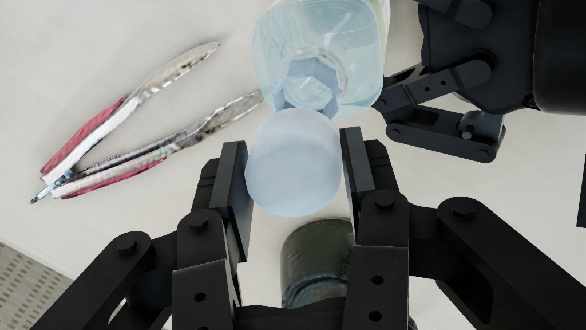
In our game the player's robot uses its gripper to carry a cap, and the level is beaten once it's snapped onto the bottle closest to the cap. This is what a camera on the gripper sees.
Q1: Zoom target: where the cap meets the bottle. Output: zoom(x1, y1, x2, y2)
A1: zoom(210, 50, 400, 240)
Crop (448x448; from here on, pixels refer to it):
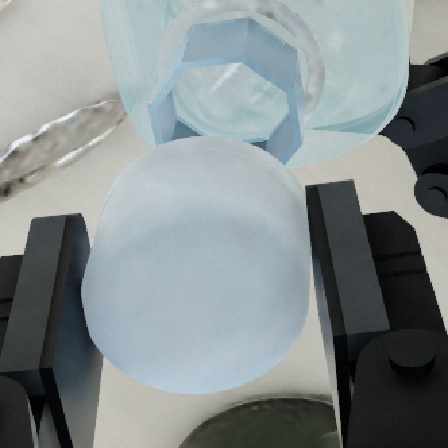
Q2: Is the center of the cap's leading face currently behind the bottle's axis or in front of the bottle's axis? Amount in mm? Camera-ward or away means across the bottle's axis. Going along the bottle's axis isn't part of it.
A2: Behind, 0.2 mm
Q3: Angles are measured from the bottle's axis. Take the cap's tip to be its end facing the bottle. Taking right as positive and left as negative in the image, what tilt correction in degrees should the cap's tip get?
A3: 6°
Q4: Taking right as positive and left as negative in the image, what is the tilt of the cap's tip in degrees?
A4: -6°
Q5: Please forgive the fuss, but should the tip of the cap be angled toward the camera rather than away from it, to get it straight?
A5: Yes
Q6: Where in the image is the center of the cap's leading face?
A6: (205, 231)
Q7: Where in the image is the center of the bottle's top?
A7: (225, 126)
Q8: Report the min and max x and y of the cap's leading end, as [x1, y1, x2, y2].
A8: [99, 134, 312, 318]
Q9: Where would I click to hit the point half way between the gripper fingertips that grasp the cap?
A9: (202, 276)
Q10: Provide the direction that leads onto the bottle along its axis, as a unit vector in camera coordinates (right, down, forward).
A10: [0.10, -0.55, 0.83]
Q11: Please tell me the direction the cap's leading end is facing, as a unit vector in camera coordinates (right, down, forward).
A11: [0.00, -0.54, 0.84]
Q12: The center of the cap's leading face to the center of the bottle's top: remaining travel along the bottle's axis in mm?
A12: 34.5 mm
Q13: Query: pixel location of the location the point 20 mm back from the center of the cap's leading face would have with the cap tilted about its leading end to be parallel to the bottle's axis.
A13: (191, 308)
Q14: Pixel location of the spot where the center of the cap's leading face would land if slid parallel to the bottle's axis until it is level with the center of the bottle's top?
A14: (224, 126)
